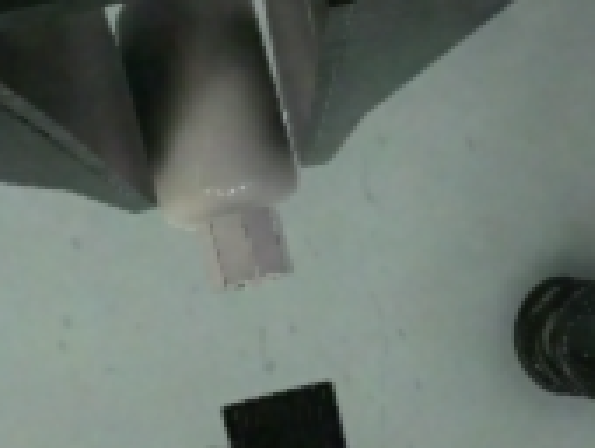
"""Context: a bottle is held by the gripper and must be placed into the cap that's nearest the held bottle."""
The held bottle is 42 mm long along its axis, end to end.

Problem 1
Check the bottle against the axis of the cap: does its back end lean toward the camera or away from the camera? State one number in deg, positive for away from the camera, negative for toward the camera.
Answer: 0
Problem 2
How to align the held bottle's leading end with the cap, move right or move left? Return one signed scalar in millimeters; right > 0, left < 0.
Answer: 0
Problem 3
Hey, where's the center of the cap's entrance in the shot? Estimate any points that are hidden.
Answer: (276, 392)
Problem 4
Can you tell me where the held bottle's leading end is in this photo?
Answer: (253, 282)
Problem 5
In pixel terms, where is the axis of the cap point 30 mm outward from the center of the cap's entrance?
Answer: (226, 184)
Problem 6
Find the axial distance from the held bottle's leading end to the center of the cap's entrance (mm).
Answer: 16 mm
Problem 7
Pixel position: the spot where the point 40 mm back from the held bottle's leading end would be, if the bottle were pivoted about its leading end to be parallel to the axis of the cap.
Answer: (188, 10)
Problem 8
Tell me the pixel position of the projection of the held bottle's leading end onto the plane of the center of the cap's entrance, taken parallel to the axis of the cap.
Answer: (279, 392)
